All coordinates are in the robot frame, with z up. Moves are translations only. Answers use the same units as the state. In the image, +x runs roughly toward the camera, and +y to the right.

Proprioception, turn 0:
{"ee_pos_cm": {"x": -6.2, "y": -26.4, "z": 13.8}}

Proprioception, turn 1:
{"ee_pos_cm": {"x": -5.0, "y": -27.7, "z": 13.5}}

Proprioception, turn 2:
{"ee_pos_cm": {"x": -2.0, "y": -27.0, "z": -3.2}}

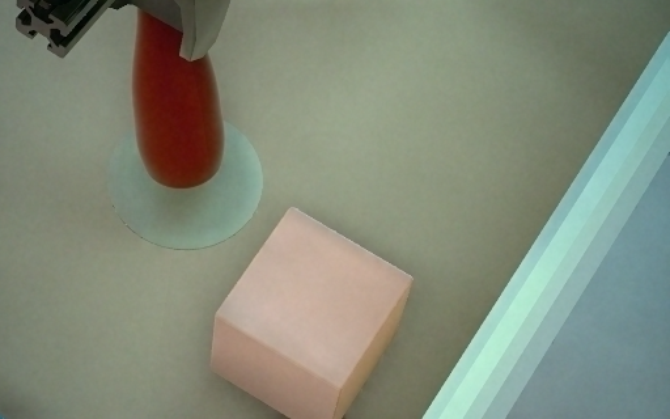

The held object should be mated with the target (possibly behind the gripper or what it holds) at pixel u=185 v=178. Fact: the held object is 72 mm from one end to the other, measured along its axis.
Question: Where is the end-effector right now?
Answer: {"x": -2.0, "y": -27.0, "z": -3.2}
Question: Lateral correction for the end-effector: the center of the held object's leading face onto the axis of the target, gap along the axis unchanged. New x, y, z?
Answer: {"x": -2.0, "y": -26.9, "z": -3.2}
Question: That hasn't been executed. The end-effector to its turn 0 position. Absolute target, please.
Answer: {"x": -6.2, "y": -26.4, "z": 13.8}
